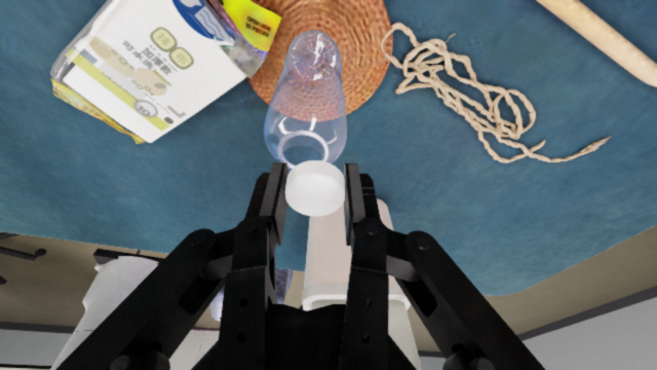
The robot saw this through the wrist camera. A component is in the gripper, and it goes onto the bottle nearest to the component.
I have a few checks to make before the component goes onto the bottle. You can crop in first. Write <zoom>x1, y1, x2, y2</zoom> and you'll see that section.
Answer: <zoom>250, 140, 370, 260</zoom>
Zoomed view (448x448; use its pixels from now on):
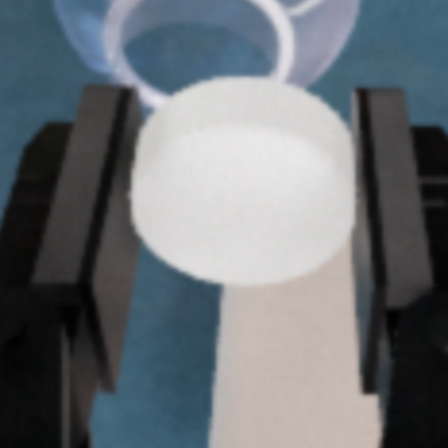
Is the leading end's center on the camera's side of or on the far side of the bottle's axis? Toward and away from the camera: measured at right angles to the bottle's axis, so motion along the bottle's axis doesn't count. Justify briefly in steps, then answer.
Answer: Leading end at [246, 162], bottle at [199, 49]
Gap along the axis ≈ 22.7 mm
Pushed straight on, it lands at [251, 63]
Its miss has a component of 9.6 px away from the camera
Scale that way ≈ 4.88 px/mm
Offset = 9.6 / 4.88 = 2.0 mm
Answer: Far side
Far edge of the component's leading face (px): [238, 236]
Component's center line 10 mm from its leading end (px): [243, 211]
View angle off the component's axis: 43 deg
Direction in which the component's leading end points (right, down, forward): [0.00, -0.68, 0.73]
